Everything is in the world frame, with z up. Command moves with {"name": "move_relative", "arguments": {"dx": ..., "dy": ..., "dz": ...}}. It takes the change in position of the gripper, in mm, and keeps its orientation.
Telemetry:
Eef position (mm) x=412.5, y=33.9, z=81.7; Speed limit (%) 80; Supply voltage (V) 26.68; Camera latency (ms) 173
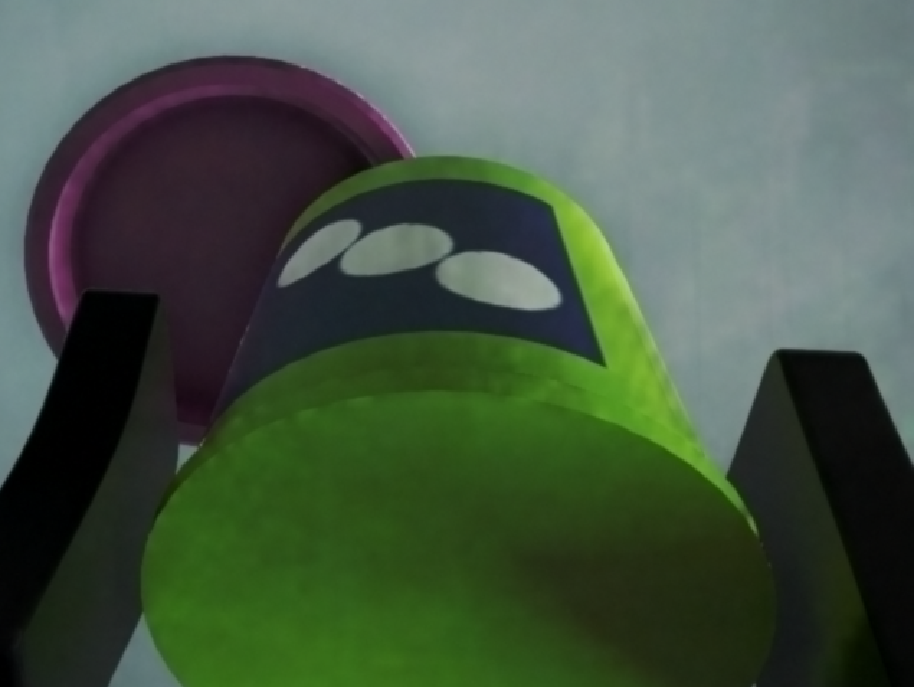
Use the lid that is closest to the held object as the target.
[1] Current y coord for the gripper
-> 33.9
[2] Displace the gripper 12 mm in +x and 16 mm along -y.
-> {"name": "move_relative", "arguments": {"dx": 12.0, "dy": -16.0, "dz": 0.0}}
